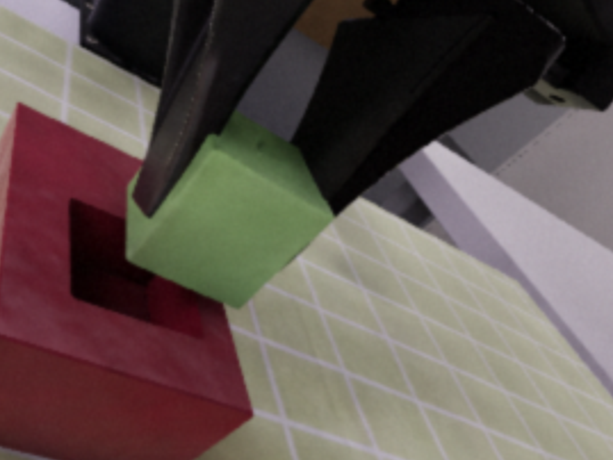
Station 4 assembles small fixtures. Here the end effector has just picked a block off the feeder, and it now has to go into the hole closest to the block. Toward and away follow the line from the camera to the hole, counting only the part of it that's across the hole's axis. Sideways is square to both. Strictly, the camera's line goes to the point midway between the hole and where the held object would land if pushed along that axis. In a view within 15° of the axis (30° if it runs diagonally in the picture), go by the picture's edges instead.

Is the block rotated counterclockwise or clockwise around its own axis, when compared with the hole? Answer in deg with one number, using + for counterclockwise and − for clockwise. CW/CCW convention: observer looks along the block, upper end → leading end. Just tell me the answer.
-5.9
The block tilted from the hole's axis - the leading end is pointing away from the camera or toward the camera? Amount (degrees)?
0.2° toward
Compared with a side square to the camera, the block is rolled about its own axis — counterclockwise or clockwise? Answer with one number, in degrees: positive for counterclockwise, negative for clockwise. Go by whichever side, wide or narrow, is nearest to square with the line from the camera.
27.2
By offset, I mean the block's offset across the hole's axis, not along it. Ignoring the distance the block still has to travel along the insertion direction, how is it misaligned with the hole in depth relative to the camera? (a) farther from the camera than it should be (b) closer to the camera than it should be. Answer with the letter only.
a
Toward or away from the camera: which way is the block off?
Away from the camera
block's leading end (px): (181, 245)
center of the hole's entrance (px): (135, 266)
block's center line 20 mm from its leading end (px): (227, 192)
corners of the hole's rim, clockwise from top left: (68, 195), (184, 244), (207, 344), (70, 296)
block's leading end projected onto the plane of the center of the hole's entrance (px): (171, 256)
